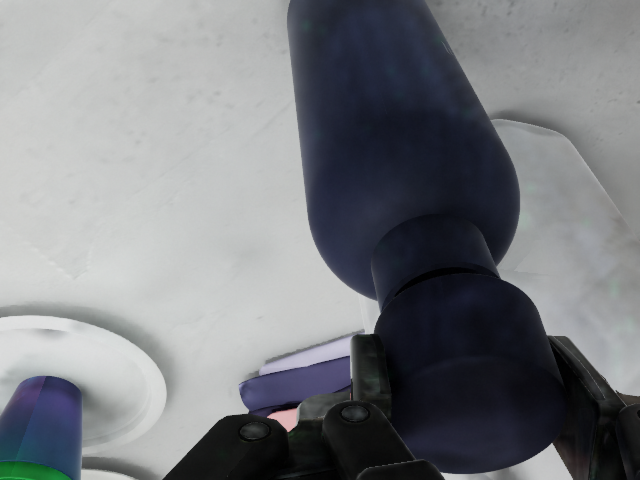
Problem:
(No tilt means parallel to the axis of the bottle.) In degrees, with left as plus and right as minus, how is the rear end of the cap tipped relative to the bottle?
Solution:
+5°
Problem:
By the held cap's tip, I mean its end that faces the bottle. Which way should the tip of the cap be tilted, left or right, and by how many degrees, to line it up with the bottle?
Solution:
Left, 5 degrees
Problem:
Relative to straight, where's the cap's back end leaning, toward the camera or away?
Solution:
It's leaning toward the camera.
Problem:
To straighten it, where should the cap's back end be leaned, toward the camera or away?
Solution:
It should be leaned away from the camera.
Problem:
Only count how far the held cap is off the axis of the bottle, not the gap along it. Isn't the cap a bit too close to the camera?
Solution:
Yes
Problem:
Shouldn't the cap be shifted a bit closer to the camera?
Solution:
No
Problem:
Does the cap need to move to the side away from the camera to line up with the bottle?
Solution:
Yes
